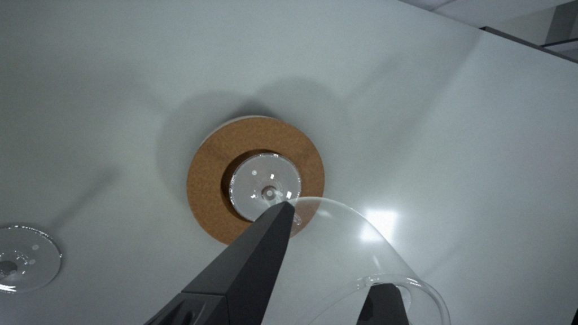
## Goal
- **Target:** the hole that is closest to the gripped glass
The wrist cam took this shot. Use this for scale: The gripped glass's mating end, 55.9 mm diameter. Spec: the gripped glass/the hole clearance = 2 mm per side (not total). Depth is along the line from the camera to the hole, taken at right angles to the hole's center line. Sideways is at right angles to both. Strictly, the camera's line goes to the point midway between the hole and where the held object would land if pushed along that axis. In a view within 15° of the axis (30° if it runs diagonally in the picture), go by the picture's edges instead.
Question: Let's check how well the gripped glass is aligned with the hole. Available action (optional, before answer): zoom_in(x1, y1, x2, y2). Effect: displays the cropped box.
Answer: zoom_in(160, 85, 400, 325)
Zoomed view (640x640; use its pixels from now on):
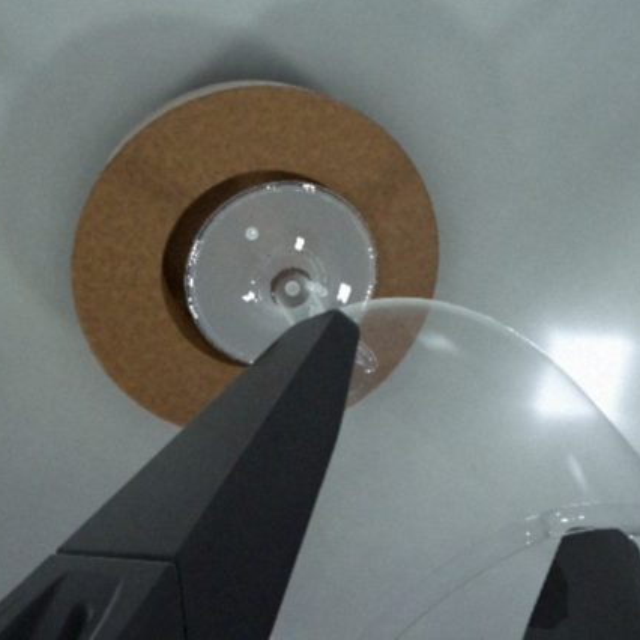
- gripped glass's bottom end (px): (284, 275)
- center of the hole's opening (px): (268, 272)
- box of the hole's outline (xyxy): [160, 169, 367, 368]
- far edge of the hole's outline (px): (309, 355)
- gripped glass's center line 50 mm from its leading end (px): (323, 348)
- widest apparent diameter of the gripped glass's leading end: 195 px
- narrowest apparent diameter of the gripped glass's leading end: 180 px
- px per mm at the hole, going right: 3.5
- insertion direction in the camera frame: [-0.25, -0.22, 0.94]
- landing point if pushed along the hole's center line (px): (283, 274)
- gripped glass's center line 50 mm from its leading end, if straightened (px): (322, 348)

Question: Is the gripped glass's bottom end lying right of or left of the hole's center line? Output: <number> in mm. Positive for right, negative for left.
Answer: +3.7

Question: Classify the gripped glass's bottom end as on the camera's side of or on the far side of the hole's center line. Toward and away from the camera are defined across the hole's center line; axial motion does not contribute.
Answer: far side

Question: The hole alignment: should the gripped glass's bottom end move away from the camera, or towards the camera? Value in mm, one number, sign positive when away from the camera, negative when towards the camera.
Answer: -2.8
